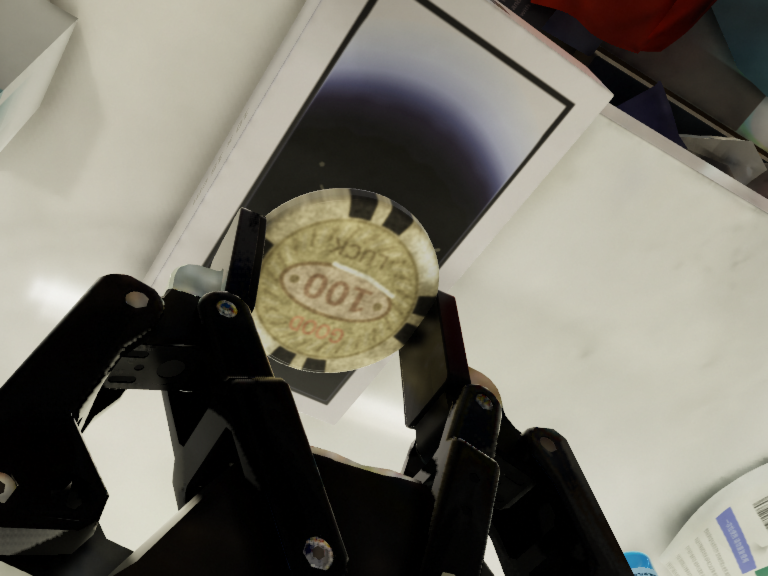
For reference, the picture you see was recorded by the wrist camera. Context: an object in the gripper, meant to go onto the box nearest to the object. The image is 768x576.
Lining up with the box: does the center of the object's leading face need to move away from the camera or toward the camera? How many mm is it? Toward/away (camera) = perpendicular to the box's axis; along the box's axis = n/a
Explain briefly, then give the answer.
Leading end at (334, 280), box at (349, 227)
Gap along the axis ≈ 55.3 mm
Pushed straight on, it lands at (328, 189)
Its miss has a component of 38.6 px toward the camera
Scale that way ≈ 2.51 px/mm
Offset = 38.6 / 2.51 = 15.4 mm
Answer: 15.4 mm away
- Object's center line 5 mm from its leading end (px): (335, 290)
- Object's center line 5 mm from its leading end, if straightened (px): (335, 290)
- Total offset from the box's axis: 16.5 mm
